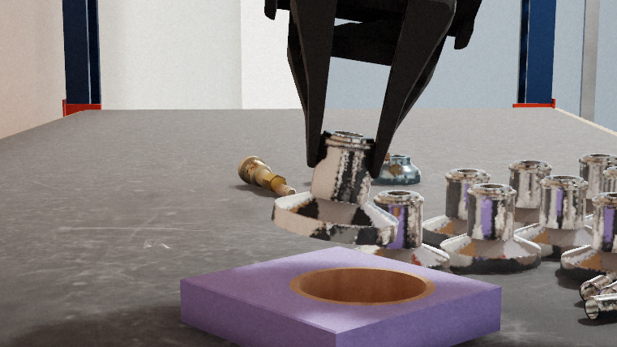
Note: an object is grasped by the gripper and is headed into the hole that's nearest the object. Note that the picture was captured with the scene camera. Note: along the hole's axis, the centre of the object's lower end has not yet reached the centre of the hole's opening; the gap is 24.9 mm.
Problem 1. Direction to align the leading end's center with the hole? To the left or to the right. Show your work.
Leading end at (333, 228), hole at (361, 284)
Gap along the axis ≈ 24.9 mm
Pushed straight in, it lands at (333, 281)
Its miss has a component of 28.6 px to the left
Scale that way ≈ 2.23 px/mm
Offset = 28.6 / 2.23 = 12.8 mm
Answer: Right
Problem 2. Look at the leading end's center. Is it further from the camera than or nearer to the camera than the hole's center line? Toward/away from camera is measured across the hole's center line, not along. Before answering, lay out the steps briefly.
Leading end at (333, 228), hole at (361, 284)
Gap along the axis ≈ 24.9 mm
Pushed straight in, it lands at (333, 281)
Its miss has a component of 2.3 px further from the camera
Scale that way ≈ 0.59 px/mm
Offset = 2.3 / 0.59 = 3.9 mm
Answer: Further
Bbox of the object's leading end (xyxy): [271, 212, 395, 245]
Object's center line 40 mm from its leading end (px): (348, 140)
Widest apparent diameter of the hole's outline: 129 px
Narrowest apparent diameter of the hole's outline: 34 px
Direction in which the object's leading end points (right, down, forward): [-0.15, 0.97, 0.19]
